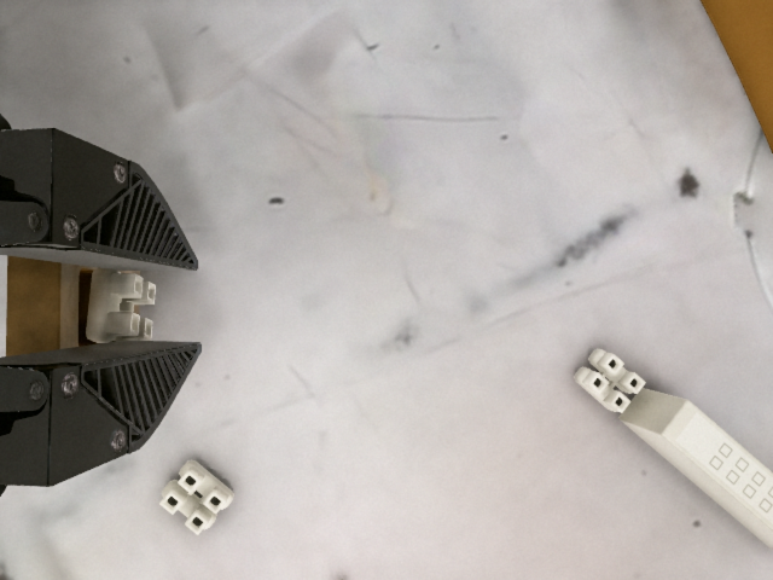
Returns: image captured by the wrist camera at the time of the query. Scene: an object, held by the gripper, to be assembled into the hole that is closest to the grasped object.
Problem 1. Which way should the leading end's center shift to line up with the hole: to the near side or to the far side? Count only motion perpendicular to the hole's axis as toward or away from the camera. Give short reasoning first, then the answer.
Leading end at (99, 308), hole at (90, 308)
Gap along the axis ≈ 3.8 mm
Pushed straight in, it lands at (87, 308)
Its miss has a component of 3.6 px to the near side
Scale that way ≈ 1.17 px/mm
Offset = 3.6 / 1.17 = 3.1 mm
So: Far side

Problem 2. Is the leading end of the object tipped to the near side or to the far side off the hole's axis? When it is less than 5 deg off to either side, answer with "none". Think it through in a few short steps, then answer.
Leading end at (99, 308)
10 mm back along its center line: (131, 308)
If it were straight, that would be at (132, 308)
The difference has a component of 1.3 px to the near side
At about 0.96 px/mm, that's 1.3 / 0.96 = 1.4 mm
Its back end leans asin(1.4 / 10) = 8° that way, so its leading end points to the far side
So: Far side

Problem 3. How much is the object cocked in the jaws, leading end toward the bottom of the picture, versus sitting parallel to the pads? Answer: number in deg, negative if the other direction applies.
0

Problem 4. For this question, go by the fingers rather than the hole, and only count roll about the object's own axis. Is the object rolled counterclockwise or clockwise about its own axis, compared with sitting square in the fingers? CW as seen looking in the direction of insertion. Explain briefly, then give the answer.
Across its leading end, its midline runs from (96, 343) to (103, 274)
Square in the fingers, that would run from (99, 343) to (100, 273)
So it's rolled about 11° clockwise
So: Clockwise

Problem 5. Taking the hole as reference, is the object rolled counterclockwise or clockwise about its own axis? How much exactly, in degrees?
Clockwise, 12 deg

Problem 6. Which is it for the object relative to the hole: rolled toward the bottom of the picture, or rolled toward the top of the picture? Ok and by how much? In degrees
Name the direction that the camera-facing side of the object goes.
Up, 12 deg

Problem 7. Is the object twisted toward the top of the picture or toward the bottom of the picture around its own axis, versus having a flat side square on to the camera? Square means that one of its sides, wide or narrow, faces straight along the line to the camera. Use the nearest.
Up

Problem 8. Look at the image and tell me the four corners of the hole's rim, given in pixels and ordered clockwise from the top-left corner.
(79, 267), (102, 271), (101, 345), (77, 350)

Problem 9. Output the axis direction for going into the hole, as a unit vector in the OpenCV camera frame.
[-0.99, -0.01, -0.11]

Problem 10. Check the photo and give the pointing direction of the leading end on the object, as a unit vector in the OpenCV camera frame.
[-1.00, 0.01, 0.02]
